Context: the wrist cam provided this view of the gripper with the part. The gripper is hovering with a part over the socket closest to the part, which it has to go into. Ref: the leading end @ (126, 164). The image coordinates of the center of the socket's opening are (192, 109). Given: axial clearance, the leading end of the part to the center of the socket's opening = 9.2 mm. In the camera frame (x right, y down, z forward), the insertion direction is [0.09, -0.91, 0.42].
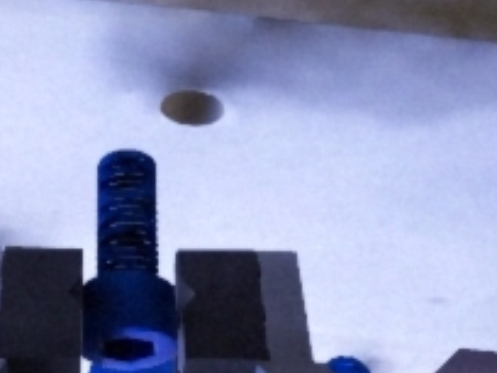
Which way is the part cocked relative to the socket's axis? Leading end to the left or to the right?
left
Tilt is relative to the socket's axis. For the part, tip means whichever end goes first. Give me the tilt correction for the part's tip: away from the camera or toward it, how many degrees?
Toward the camera, 6.7°
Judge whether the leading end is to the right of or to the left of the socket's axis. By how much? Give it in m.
left, 0.0083 m
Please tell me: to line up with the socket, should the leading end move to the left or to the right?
right
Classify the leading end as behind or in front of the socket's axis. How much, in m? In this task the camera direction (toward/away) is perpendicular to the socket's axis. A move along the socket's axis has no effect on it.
behind, 0.0008 m
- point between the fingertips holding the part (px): (127, 267)
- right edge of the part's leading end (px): (156, 164)
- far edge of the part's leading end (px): (125, 181)
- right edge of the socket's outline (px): (224, 112)
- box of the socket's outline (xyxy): [160, 91, 224, 126]
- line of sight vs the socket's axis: 58.0 degrees
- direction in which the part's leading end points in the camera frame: [-0.02, -0.86, 0.52]
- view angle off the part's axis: 54.6 degrees
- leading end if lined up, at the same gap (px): (187, 167)
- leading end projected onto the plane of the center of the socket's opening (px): (133, 106)
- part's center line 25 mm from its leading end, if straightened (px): (107, 336)
